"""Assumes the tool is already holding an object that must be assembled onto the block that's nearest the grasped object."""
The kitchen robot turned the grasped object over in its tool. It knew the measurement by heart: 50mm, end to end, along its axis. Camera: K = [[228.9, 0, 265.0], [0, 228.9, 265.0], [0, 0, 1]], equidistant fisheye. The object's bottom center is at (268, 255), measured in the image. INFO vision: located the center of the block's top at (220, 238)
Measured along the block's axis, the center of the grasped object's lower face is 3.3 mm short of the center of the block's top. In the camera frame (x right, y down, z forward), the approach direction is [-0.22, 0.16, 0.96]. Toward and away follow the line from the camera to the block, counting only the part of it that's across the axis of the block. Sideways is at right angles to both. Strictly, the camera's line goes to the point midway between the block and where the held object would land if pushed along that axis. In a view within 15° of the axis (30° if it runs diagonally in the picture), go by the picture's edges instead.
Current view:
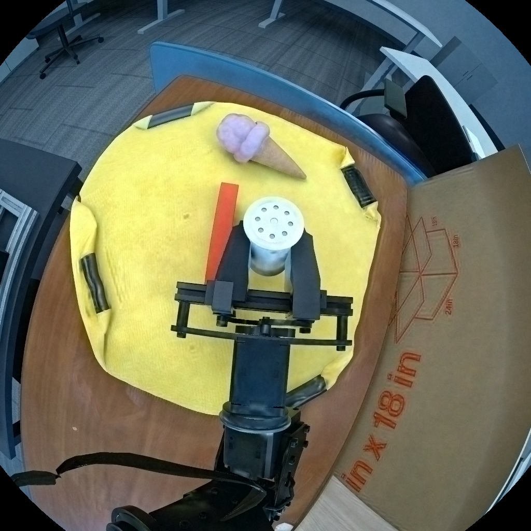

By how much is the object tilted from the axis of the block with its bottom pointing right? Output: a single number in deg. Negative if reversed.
12
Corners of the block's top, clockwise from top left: (221, 181), (239, 184), (222, 303), (201, 301)
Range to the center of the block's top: 15.7 cm
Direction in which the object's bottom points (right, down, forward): [-0.05, 0.29, 0.96]
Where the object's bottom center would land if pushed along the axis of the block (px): (267, 256)
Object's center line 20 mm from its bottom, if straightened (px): (276, 248)
